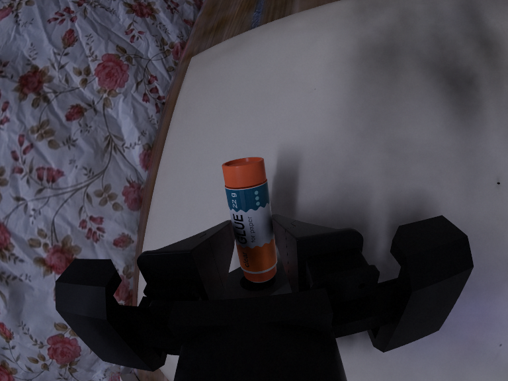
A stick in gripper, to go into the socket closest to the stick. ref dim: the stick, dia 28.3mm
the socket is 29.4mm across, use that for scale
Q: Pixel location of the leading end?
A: [260, 274]
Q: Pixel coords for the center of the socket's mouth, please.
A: [257, 280]
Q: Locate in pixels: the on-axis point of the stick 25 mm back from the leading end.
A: [256, 247]
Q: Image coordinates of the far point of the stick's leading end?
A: [259, 265]
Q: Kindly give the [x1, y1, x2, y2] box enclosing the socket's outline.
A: [239, 270, 276, 290]
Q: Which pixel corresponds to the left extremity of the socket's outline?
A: [239, 283]
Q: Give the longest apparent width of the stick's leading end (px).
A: 30
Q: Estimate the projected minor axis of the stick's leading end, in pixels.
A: 18
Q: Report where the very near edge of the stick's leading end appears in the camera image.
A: [262, 283]
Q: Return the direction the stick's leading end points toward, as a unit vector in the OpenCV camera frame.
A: [0.14, 0.95, 0.30]
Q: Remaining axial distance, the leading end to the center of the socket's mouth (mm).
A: 6.0 mm
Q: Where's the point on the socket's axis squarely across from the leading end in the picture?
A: [256, 274]
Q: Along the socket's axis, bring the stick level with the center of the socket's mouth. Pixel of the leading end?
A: [261, 280]
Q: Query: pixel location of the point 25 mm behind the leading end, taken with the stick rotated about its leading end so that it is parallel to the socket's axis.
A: [256, 245]
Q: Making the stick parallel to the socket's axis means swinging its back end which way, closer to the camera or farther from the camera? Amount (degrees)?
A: 6° farther
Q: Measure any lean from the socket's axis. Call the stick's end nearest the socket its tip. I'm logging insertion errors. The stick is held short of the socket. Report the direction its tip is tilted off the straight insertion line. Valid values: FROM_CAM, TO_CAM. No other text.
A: FROM_CAM
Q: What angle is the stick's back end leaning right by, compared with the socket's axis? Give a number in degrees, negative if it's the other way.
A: 0
